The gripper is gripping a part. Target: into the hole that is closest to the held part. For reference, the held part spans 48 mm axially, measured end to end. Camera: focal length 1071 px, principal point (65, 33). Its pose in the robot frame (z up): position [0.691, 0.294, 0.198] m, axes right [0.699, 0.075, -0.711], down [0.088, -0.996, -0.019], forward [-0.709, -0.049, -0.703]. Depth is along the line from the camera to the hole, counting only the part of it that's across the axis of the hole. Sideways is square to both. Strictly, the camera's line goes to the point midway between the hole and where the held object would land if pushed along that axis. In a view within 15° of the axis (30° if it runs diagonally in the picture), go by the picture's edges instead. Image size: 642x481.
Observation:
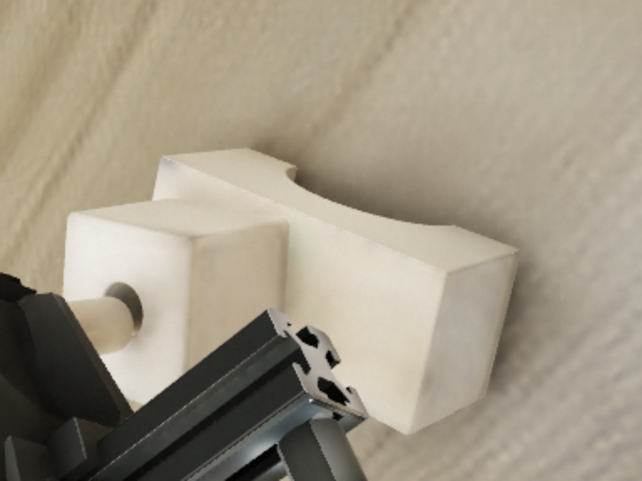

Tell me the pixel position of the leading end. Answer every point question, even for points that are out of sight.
(111, 324)

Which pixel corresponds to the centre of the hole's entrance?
(120, 310)

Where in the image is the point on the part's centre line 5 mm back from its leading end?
(95, 326)

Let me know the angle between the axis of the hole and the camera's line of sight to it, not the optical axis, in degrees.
44

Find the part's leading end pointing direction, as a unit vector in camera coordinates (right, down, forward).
[0.55, 0.14, 0.83]

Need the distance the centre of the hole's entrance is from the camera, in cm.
19.2 cm

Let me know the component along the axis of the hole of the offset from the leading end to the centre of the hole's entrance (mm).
3

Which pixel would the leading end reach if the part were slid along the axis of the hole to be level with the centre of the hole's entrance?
(123, 321)

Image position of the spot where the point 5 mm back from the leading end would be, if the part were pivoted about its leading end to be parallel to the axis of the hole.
(90, 329)

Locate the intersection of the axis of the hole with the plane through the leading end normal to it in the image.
(108, 313)

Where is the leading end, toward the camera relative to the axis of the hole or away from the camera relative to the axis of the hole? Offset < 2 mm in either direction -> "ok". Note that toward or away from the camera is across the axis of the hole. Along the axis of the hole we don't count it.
ok

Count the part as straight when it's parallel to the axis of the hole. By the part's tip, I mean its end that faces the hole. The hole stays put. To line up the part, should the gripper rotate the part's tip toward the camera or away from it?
Rotate the tip 13° toward the camera.

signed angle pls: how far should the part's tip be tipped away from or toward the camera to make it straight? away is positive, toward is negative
-13°

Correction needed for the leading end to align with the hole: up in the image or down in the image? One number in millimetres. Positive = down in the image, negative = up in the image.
-2

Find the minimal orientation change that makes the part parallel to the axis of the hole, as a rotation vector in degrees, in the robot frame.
[8, -11, 0]

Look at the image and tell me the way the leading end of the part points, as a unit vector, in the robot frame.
[-0.19, -0.14, -0.97]

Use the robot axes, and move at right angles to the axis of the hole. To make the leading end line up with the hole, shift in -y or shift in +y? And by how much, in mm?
2 mm +y

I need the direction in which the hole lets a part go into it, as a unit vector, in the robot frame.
[0.00, 0.00, -1.00]
